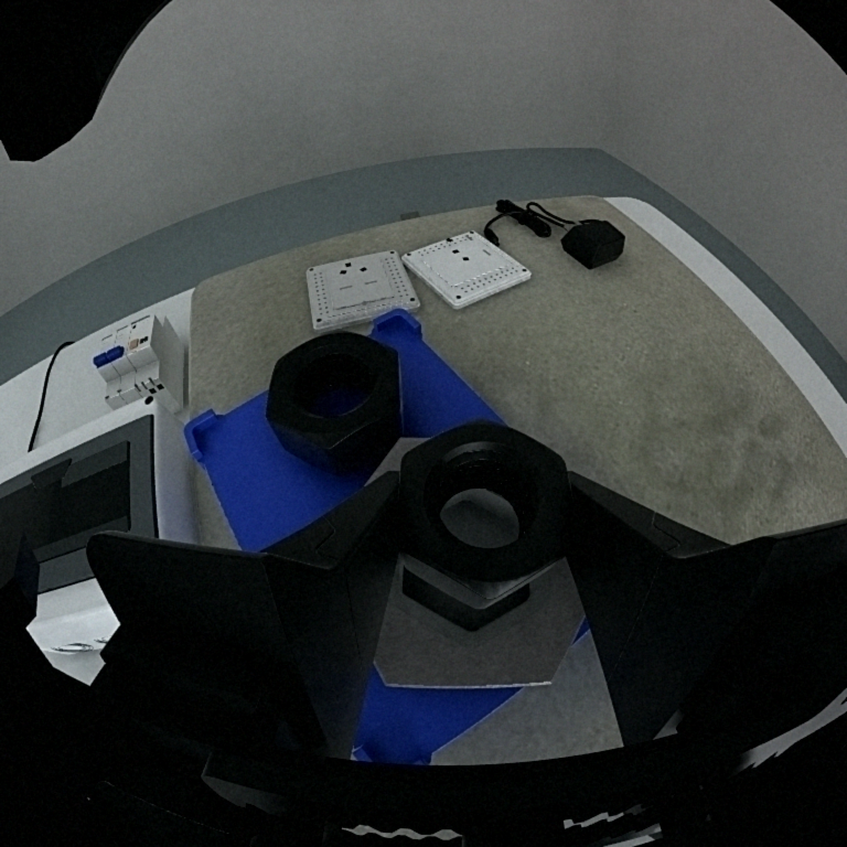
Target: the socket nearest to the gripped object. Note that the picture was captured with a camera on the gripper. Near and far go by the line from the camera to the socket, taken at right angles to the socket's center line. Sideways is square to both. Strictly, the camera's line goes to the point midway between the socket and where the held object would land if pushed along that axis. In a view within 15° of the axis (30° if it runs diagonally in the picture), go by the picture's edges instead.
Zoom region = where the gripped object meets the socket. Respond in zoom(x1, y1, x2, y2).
zoom(340, 400, 640, 700)
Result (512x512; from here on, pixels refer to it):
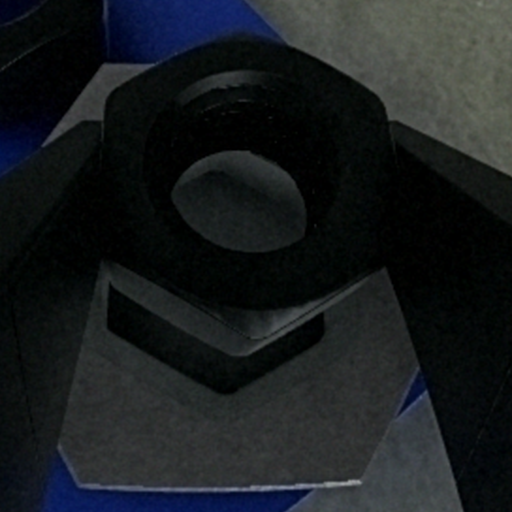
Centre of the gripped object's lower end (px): [234, 222]
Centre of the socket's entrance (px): [223, 261]
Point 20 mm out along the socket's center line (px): [234, 230]
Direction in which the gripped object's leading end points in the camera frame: [0.02, 0.53, 0.85]
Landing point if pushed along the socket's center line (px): [226, 244]

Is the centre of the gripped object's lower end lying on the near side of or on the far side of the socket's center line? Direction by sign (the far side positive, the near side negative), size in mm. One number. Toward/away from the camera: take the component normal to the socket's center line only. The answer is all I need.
+3.4

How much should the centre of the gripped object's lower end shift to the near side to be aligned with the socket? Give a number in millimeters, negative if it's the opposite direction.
+3.4

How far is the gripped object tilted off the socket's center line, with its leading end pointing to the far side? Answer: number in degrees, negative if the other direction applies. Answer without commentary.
+1
